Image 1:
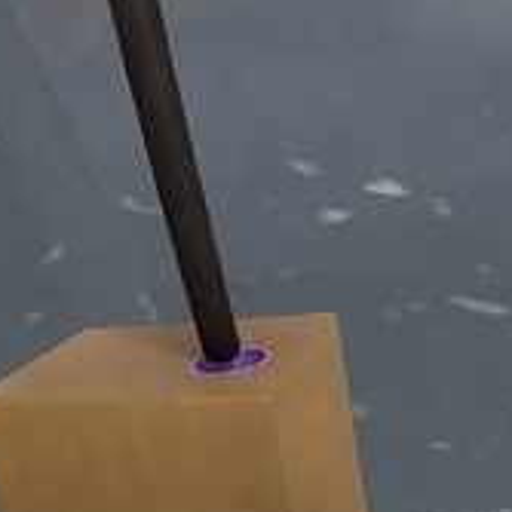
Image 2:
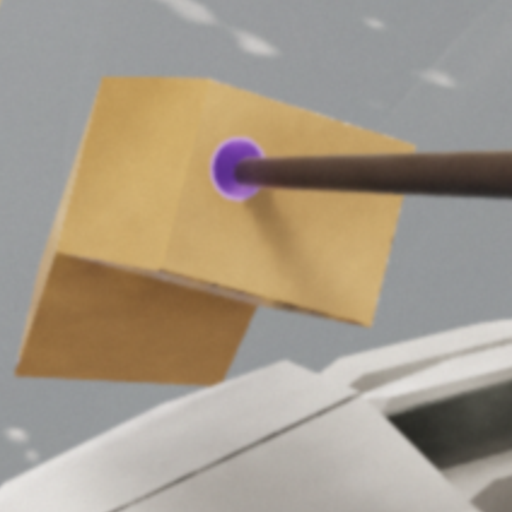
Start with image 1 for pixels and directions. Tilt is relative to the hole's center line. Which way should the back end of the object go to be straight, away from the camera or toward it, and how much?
Away from the camera, 2 degrees.
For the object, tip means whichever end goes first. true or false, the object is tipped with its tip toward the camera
false
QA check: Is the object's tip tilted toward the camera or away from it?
The tip is tilted 2° away from the camera.
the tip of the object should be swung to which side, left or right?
left
